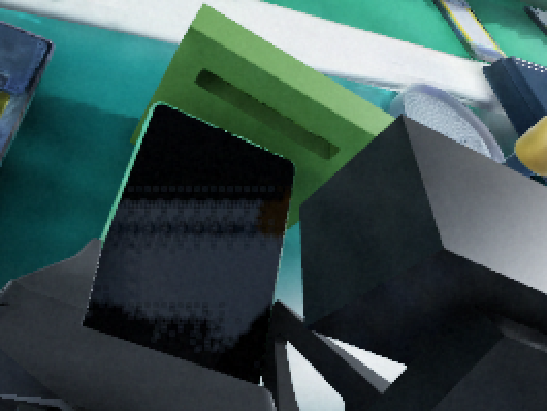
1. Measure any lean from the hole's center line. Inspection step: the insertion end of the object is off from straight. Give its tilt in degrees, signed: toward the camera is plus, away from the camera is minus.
14°
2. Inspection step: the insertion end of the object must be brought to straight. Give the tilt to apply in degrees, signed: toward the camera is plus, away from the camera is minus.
-14°
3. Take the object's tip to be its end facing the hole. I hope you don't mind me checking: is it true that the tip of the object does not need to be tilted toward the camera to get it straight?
Yes
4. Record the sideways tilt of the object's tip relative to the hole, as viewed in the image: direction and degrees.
Left, 4°
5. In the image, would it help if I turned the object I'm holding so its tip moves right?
Yes
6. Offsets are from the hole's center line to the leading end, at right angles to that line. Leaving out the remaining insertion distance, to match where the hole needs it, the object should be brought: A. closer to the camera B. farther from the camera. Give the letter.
A
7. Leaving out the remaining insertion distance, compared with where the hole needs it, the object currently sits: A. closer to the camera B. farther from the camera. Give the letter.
B
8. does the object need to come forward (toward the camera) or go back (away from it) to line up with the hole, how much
forward, 3.0 mm
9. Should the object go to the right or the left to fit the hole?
It should go to the right.
